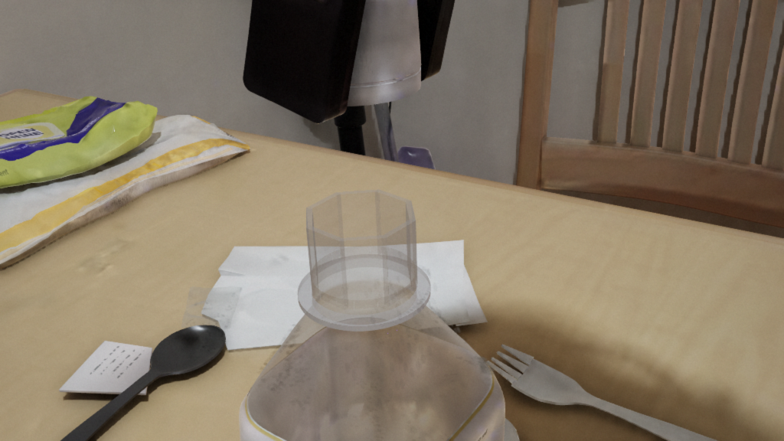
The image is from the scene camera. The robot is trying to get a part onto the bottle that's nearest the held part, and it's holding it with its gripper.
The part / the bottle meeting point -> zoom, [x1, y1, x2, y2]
[180, 0, 480, 300]
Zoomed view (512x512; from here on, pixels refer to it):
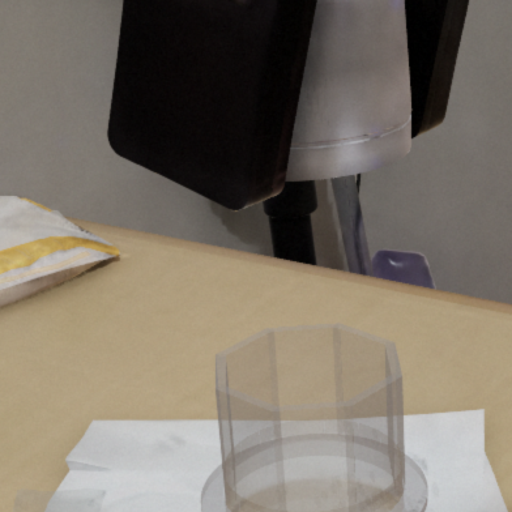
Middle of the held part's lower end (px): (287, 147)
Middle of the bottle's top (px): (307, 364)
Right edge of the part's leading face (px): (411, 143)
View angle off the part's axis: 76°
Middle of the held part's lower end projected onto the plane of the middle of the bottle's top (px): (299, 355)

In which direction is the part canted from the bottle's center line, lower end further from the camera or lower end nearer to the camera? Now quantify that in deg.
5° nearer

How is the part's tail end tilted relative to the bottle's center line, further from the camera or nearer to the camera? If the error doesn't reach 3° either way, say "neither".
Further

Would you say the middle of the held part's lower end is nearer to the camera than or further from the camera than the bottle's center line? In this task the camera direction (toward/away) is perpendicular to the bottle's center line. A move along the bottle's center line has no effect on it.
Further

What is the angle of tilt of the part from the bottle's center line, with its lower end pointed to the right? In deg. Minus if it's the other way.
-1
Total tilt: 5°
